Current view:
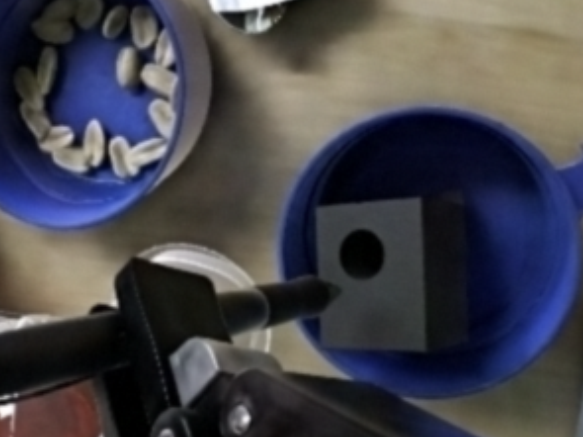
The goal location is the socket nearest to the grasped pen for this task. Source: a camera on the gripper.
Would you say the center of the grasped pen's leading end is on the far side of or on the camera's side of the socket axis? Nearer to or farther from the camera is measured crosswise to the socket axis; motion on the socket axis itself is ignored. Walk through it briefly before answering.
Leading end at (337, 290), socket at (361, 254)
Gap along the axis ≈ 18.2 mm
Pushed straight in, it lands at (366, 288)
Its miss has a component of 4.1 px towards the camera
Scale that way ≈ 2.64 px/mm
Offset = 4.1 / 2.64 = 1.6 mm
Answer: Camera's side
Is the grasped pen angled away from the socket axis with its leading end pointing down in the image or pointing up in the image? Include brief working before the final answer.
Leading end at (337, 290)
50 mm back along its center line: (241, 311)
If it were straight, that would be at (231, 299)
The difference has a component of 11.9 px down in the image
At about 4.05 px/mm, that's 11.9 / 4.05 = 2.9 mm
Its rear end leans asin(2.9 / 50) = 3° that way, so its leading end points up in the image
Answer: Up
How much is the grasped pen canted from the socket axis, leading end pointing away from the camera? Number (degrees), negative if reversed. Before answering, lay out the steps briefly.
If it were straight, the grasped pen would be seen about 32° from end-on
It's seen about 29° from end-on
Its rear end leans 32 - 29 = 3° towards the camera, so its leading end points away from the camera
Answer: 3
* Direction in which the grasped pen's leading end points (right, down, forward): [0.49, -0.15, 0.86]
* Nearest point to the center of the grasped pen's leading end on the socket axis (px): (332, 254)
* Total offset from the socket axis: 11.1 mm
